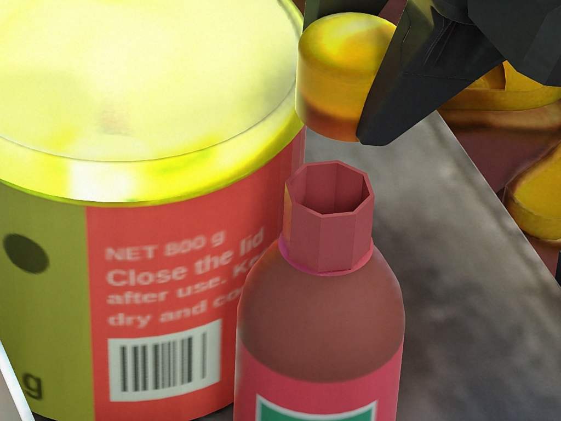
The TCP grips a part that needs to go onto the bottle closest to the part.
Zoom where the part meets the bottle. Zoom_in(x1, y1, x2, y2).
zoom_in(180, 0, 470, 290)
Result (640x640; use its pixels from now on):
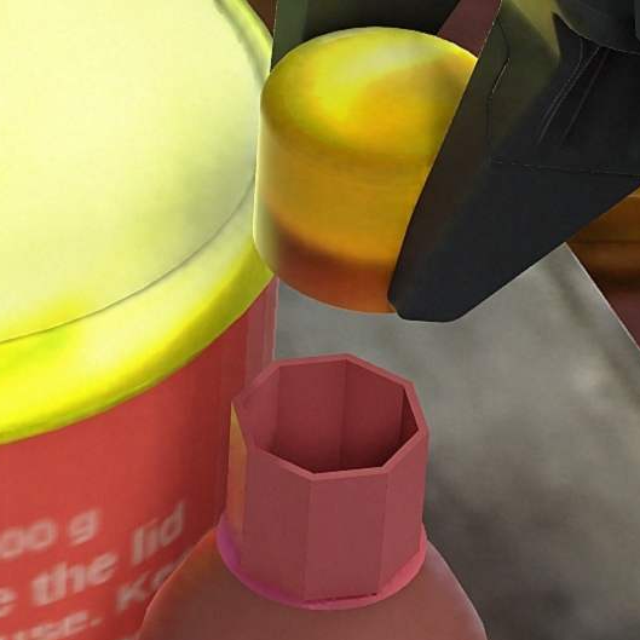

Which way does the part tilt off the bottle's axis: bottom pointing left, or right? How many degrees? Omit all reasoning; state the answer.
0 deg

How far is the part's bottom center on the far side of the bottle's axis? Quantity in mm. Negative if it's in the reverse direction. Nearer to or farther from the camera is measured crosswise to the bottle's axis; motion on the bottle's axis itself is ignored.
2.3
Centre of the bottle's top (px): [330, 415]
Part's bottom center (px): [373, 245]
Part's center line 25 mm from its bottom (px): [384, 103]
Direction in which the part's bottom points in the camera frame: [-0.04, 0.75, 0.67]
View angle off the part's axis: 51 deg
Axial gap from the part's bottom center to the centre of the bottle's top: 30.1 mm
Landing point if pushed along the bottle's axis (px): [361, 407]
